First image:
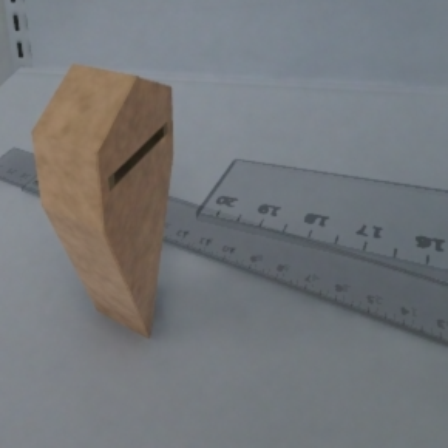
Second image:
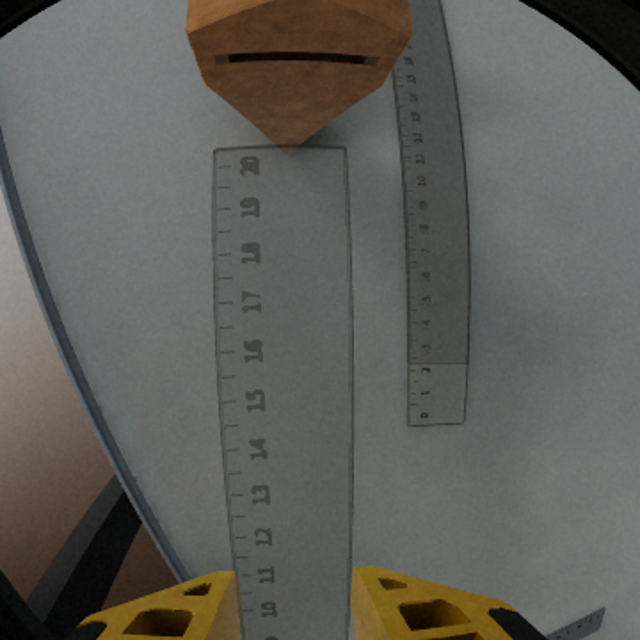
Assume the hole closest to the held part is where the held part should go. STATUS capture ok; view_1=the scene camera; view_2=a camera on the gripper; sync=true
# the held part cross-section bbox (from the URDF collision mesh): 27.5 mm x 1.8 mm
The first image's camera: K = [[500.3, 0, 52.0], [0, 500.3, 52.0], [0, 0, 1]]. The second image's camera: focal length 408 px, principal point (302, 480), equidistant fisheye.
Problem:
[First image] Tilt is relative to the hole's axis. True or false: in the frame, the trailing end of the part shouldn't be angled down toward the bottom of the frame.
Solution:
False

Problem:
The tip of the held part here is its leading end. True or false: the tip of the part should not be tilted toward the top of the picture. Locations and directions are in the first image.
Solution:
False

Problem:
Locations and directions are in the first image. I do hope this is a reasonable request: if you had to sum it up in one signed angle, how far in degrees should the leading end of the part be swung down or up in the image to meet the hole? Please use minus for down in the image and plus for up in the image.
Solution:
+6°

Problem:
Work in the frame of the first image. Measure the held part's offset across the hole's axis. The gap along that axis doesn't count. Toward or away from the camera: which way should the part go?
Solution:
Away from the camera

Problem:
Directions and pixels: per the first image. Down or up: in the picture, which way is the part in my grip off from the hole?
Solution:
down

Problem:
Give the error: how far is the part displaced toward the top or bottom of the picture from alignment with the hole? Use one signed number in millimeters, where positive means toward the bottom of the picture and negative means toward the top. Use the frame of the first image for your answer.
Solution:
+3 mm

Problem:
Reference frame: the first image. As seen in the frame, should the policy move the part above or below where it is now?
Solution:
Above

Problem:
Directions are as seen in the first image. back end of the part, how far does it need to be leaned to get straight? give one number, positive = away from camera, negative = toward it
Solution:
+5°

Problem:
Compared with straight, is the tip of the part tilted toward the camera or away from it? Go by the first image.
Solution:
The tip is tilted 5° away from the camera.
